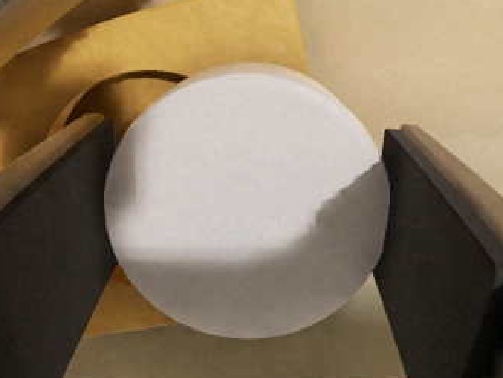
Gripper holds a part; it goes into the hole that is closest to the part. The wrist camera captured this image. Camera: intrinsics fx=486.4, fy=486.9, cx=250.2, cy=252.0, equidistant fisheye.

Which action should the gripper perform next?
Tilt the part's rear end 4° farther from the camera, pivoting on its leading end. Move the part 20.0 mm left and 9.1 mm farther from the camera. Then slide it straight in.
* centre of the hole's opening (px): (152, 190)
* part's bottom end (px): (248, 185)
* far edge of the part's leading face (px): (214, 286)
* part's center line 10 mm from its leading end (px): (247, 202)
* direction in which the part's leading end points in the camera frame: [0.01, -0.45, 0.89]
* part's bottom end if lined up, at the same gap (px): (149, 196)
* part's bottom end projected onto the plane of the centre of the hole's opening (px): (248, 179)
